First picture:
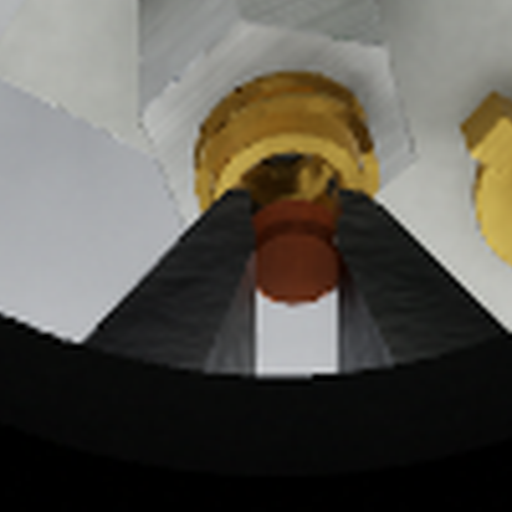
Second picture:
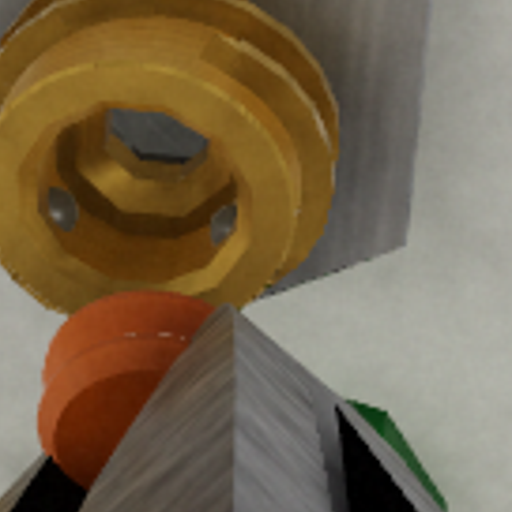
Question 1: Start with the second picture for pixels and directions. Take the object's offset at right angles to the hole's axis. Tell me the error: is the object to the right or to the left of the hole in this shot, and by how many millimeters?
To the right, 3.7 millimeters
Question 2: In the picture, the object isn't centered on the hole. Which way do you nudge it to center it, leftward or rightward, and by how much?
Leftward, 3.7 mm
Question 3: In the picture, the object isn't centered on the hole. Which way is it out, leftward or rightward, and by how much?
Rightward, 3.7 mm
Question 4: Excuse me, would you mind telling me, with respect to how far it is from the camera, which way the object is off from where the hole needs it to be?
Too far from the camera
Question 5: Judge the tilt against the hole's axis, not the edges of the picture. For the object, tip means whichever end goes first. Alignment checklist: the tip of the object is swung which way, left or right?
left
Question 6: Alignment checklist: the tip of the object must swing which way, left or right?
right
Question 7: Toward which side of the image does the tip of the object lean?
Left
